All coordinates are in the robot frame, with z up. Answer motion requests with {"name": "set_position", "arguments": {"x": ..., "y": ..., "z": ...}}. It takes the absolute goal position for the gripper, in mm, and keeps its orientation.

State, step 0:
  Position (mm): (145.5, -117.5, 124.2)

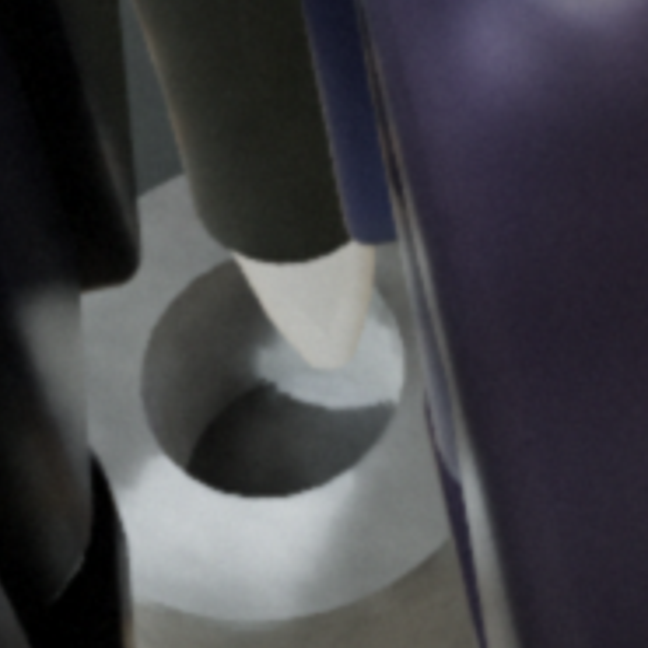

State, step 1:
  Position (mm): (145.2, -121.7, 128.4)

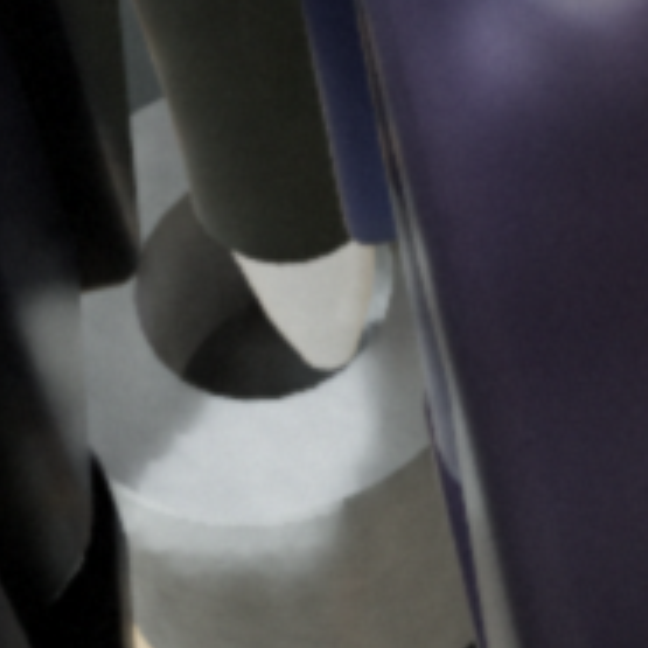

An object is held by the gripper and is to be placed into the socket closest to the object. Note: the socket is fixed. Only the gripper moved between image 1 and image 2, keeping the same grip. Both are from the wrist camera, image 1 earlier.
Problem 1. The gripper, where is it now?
(145.2, -121.7, 128.4)
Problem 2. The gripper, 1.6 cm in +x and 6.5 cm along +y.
{"name": "set_position", "arguments": {"x": 161.2, "y": -56.7, "z": 128.4}}
